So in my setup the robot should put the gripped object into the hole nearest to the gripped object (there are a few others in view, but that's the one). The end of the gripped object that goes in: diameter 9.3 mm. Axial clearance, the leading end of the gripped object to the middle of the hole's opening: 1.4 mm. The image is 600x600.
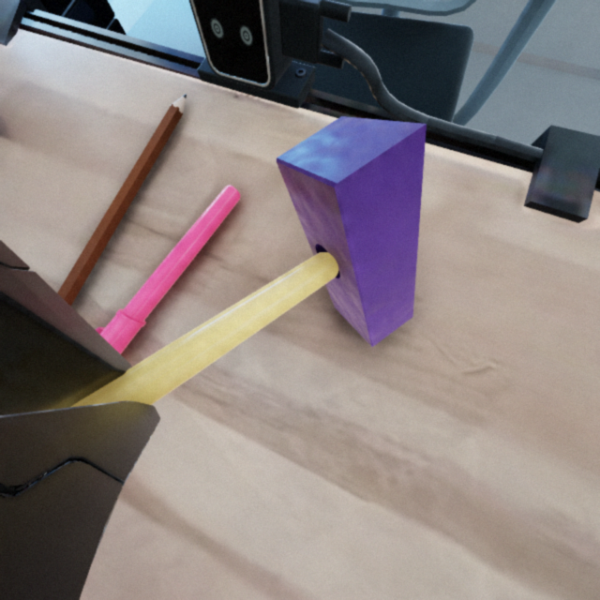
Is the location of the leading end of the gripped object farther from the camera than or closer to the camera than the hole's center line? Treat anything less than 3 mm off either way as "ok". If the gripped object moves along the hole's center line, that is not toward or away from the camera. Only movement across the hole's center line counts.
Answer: Closer

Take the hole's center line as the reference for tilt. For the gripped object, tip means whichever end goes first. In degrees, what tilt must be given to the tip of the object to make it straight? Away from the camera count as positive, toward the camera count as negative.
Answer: -12°

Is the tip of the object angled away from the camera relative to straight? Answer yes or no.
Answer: yes

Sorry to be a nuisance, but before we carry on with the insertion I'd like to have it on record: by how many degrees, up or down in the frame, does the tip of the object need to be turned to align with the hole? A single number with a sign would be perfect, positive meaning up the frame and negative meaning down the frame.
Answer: +2°

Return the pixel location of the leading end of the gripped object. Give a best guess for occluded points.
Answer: [330, 263]

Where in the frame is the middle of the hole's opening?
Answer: [327, 261]

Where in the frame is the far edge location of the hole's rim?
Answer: [323, 264]

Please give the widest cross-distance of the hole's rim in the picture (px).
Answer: 41 px

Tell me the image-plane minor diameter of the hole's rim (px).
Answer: 11 px

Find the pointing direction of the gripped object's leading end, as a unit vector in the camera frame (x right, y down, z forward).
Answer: [0.79, -0.54, 0.29]

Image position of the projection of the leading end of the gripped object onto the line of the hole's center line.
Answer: [324, 263]

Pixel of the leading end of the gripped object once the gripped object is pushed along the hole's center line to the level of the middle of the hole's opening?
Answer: [333, 260]

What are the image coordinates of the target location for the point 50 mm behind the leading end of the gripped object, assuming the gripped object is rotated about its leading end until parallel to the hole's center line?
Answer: [192, 359]
